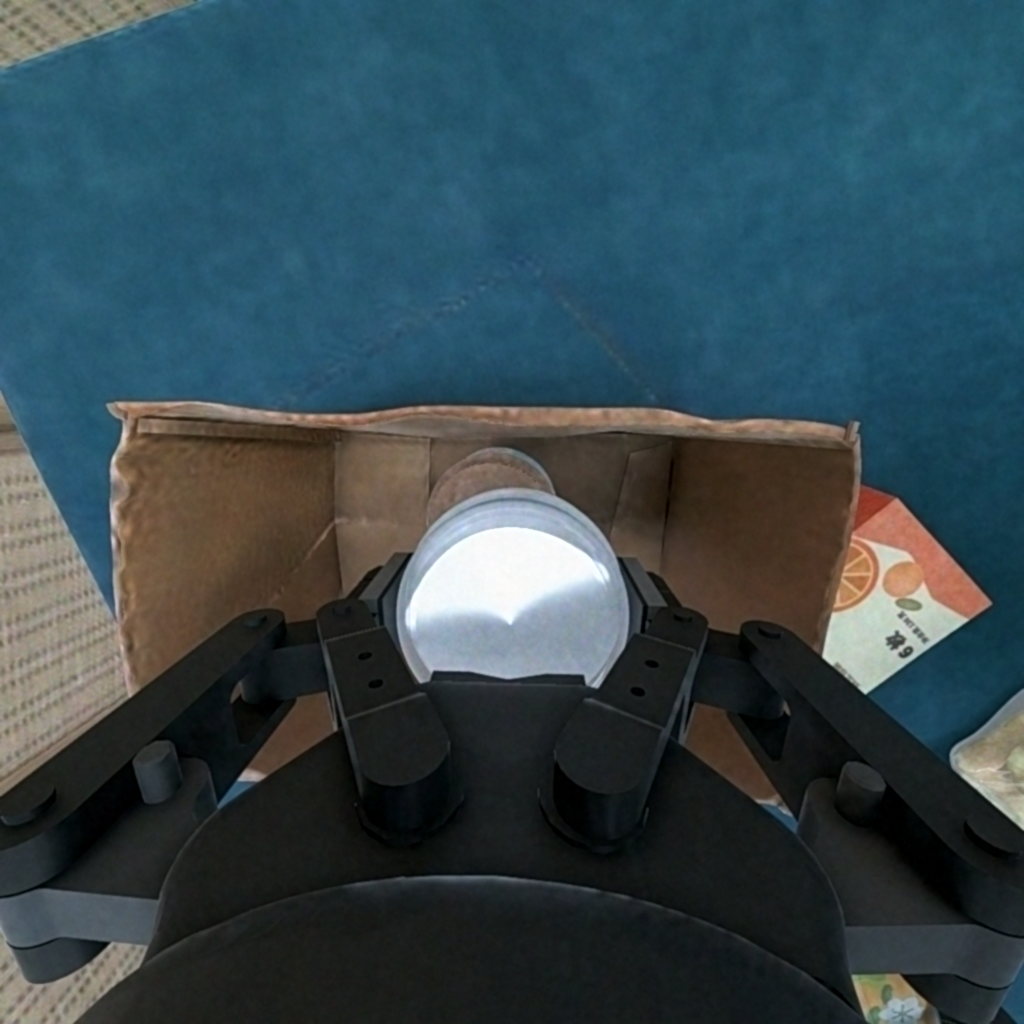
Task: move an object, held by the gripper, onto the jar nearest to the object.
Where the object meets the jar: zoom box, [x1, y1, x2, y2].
[360, 400, 710, 750]
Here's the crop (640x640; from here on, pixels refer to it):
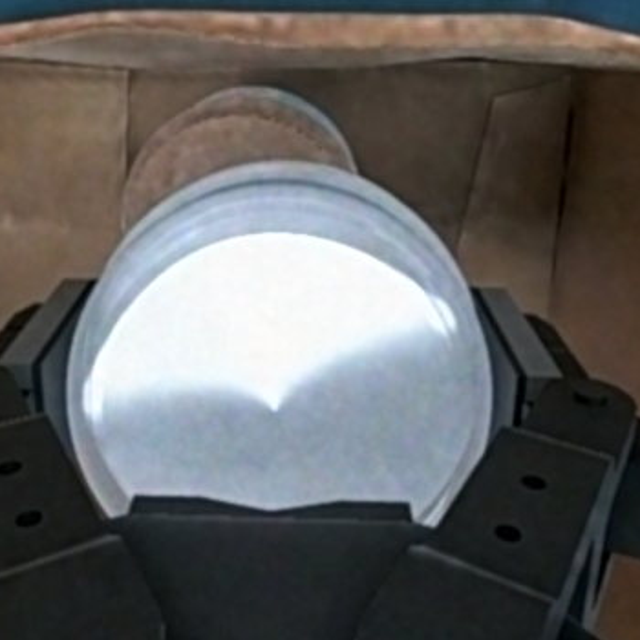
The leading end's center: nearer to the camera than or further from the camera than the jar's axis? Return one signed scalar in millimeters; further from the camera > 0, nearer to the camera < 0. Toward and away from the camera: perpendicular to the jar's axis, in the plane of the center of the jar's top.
5
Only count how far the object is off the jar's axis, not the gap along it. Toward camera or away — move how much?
5 mm toward the camera.
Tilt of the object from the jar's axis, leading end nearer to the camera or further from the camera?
further
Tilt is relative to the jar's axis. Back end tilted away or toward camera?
toward
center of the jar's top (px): (239, 233)
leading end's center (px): (283, 342)
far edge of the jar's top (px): (218, 340)
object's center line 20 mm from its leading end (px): (279, 374)
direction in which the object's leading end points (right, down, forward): [0.03, -0.09, 0.99]
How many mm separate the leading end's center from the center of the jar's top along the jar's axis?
Unclear when looking along the axis: probably 44 to 66 mm. A look from the side would help.
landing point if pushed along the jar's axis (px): (289, 260)
